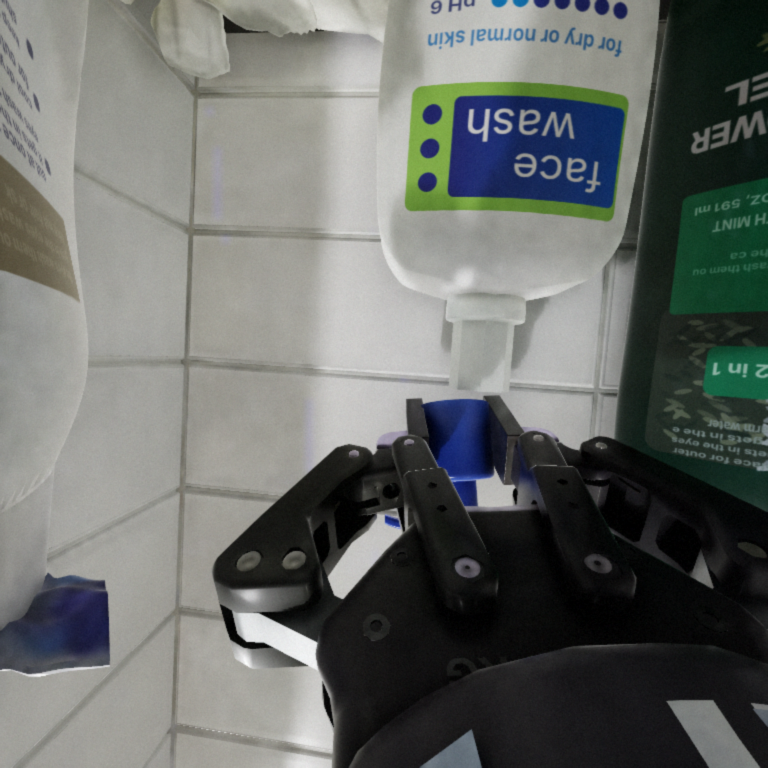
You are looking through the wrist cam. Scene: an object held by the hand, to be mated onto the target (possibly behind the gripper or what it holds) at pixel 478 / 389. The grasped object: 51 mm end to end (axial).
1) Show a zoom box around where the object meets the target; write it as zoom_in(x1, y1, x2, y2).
zoom_in(360, 350, 550, 540)
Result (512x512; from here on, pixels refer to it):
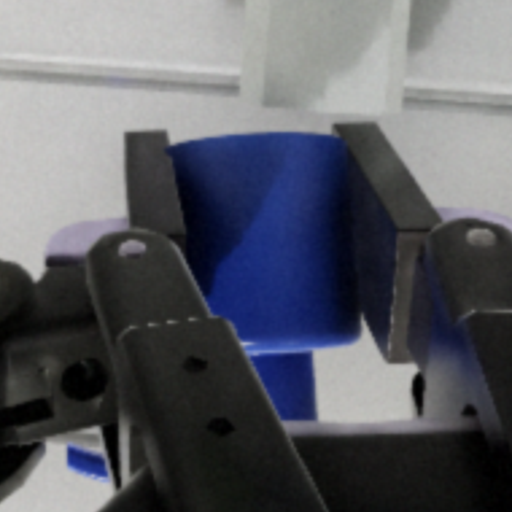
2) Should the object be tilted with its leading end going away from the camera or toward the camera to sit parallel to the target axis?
toward
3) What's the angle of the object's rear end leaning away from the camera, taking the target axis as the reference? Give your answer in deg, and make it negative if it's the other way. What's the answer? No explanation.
-14
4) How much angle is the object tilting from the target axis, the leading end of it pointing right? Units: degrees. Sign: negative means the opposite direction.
-9
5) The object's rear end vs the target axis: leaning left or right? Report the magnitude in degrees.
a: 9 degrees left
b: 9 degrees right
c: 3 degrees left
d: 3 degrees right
b
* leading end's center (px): (251, 147)
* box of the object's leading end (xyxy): [158, 131, 346, 161]
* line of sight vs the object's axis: 82 degrees
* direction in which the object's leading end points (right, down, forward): [-0.03, -0.98, 0.21]
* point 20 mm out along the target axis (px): (309, 231)
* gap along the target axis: 7.3 mm
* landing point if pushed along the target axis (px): (254, 102)
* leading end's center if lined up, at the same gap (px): (315, 152)
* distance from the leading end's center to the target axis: 10.0 mm
